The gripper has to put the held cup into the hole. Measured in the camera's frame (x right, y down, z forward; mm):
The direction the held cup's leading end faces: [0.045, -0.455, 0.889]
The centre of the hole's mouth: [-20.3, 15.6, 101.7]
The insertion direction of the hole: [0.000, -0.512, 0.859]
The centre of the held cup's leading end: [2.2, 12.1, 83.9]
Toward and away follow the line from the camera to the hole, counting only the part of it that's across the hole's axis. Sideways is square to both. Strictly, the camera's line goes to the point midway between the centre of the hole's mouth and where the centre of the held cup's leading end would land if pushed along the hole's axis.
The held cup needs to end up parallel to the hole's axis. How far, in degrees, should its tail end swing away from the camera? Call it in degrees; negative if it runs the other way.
3

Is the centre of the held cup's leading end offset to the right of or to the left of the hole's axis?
right

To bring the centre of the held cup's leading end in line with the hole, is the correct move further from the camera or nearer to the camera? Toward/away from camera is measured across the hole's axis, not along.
further

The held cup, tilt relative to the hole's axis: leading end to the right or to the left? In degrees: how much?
right, 3°
